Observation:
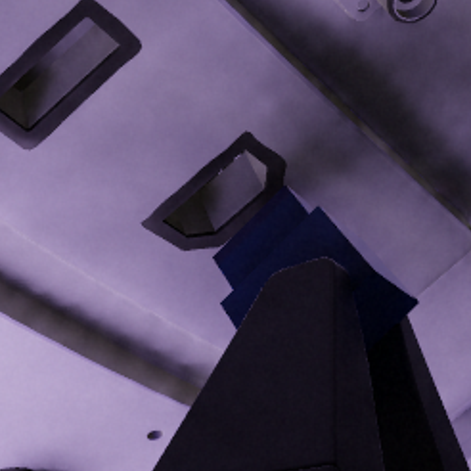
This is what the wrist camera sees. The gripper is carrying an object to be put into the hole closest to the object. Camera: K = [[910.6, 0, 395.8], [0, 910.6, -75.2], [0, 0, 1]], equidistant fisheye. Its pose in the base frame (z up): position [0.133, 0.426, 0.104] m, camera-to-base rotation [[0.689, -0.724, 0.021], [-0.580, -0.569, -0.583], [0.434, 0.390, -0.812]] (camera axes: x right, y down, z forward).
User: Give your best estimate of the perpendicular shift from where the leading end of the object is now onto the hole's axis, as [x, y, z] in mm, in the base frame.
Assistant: [-2.1, 3.7, 0.0]
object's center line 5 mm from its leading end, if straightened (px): (274, 253)

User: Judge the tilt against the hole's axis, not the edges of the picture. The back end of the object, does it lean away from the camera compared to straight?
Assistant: No

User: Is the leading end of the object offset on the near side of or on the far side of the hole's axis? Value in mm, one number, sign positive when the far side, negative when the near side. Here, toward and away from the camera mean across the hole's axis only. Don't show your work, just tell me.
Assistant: 2

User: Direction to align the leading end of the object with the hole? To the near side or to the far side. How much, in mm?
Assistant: near side, 2 mm
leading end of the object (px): (263, 232)
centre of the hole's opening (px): (222, 199)
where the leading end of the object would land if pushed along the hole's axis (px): (246, 199)
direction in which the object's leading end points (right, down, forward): [-0.52, -0.31, 0.80]

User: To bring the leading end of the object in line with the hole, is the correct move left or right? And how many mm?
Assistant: left, 4 mm

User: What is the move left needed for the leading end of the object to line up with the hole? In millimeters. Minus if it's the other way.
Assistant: 4
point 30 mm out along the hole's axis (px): (287, 331)

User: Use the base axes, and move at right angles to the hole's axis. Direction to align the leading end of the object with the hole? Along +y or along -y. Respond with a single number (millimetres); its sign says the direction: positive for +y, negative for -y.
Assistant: 4

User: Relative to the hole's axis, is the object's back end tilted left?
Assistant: no
